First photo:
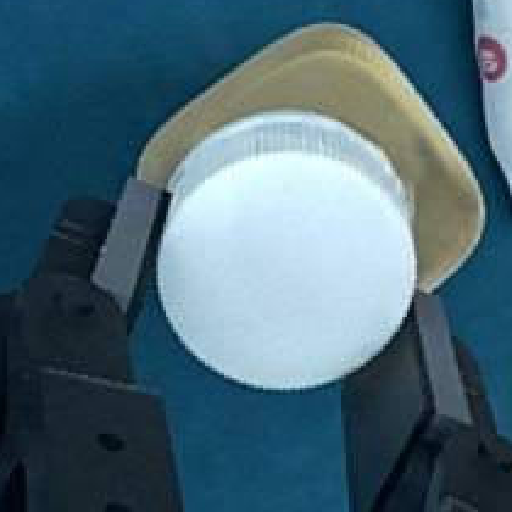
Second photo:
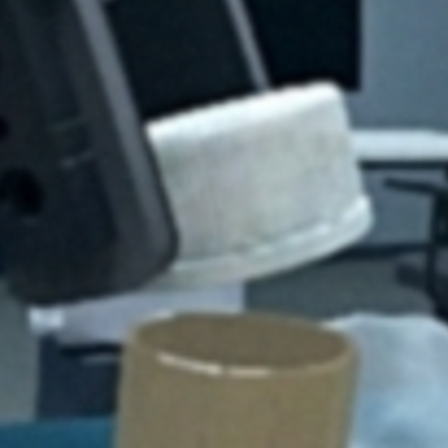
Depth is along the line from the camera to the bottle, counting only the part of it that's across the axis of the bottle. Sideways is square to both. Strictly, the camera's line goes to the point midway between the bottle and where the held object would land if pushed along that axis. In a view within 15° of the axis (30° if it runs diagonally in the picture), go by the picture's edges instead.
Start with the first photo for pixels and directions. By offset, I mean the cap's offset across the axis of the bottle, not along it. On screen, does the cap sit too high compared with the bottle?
No
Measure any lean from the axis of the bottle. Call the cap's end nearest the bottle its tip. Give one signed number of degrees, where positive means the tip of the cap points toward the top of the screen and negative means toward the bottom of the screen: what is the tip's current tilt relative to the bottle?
15.6
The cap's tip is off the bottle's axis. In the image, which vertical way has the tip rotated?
Up
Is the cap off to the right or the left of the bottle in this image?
The left
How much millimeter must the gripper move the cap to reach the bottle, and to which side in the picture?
5.4 mm to the right
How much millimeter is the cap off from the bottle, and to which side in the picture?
5.4 mm to the left
